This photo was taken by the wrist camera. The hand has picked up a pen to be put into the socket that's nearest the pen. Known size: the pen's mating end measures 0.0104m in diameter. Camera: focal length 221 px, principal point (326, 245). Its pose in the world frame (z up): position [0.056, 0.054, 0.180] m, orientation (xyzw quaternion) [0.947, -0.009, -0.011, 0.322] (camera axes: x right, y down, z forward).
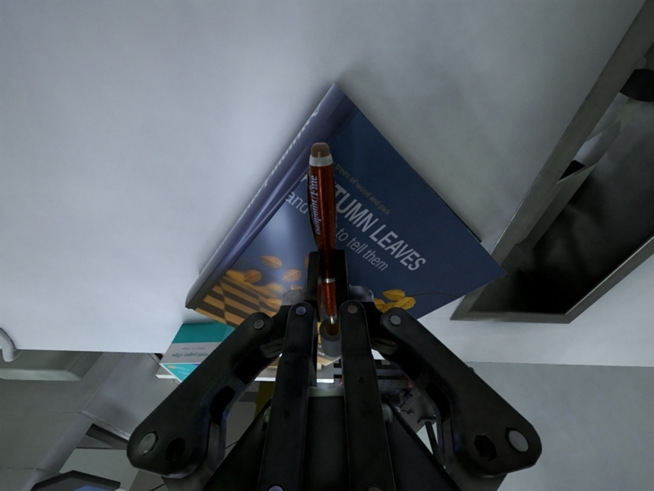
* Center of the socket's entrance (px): (332, 328)

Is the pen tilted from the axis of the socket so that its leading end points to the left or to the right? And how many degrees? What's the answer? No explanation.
0.0°

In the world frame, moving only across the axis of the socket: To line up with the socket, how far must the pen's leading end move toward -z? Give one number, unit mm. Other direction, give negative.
-4.1
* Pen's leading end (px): (332, 322)

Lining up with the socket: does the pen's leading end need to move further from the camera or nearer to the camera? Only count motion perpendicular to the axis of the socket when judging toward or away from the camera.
Nearer

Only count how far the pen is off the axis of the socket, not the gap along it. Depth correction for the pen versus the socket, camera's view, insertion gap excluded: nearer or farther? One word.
nearer
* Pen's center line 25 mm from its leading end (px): (330, 302)

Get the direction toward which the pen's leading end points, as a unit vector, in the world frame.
[0.03, -1.00, 0.00]
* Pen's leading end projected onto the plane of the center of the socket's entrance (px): (332, 324)
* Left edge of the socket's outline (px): (325, 329)

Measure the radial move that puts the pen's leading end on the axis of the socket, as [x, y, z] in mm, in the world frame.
[0.2, 0.0, 4.1]
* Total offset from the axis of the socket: 4.1 mm
